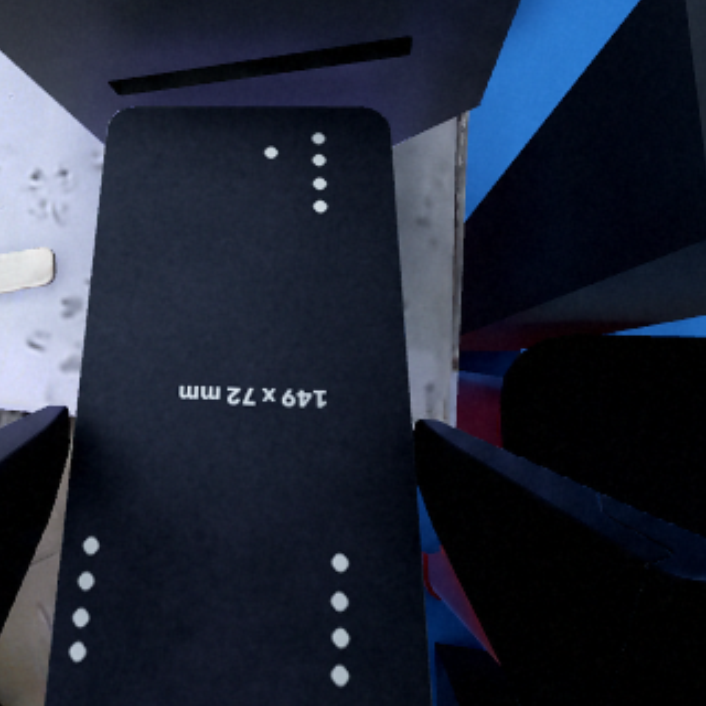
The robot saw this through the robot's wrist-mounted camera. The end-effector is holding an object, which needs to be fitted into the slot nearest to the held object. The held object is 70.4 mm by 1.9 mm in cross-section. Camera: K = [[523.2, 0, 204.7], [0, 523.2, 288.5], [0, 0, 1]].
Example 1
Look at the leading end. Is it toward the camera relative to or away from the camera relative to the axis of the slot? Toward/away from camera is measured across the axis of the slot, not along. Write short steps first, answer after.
Leading end at (246, 107), slot at (249, 69)
Gap along the axis ≈ 8.9 mm
Pushed straight in, it lands at (247, 75)
Its miss has a component of 6.5 px away from the camera
Scale that way ≈ 2.29 px/mm
Offset = 6.5 / 2.29 = 2.8 mm
Final answer: Away
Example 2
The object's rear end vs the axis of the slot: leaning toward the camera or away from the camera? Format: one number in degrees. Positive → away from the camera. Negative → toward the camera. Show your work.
If it were straight, the object would be seen about 61° from end-on
It's seen about 54° from end-on
Its rear end leans 61 - 54 = 7° toward the camera, so its leading end points away from the camera
Final answer: -7
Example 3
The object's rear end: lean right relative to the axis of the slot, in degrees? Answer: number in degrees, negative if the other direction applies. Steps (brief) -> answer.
Leading end at (246, 107)
50 mm back along its center line: (243, 297)
If it were straight, that would be at (242, 303)
The difference has a component of 0.9 px right
At about 4.34 px/mm, that's 0.9 / 4.34 = 0.2 mm
Its rear end leans asin(0.2 / 50) = 0° that way
Final answer: 0
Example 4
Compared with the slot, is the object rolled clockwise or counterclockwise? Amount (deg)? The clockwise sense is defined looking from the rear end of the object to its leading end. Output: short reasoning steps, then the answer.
Across its leading end, its midline runs from (120, 107) to (376, 108)
Matched to the slot, that would run from (129, 125) to (381, 87)
So it's rolled about 14° clockwise
Final answer: 14° clockwise
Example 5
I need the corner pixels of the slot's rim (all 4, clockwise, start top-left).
(106, 81), (413, 35), (410, 55), (119, 96)
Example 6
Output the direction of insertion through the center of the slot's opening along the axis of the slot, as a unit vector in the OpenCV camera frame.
[0.04, -0.98, 0.17]
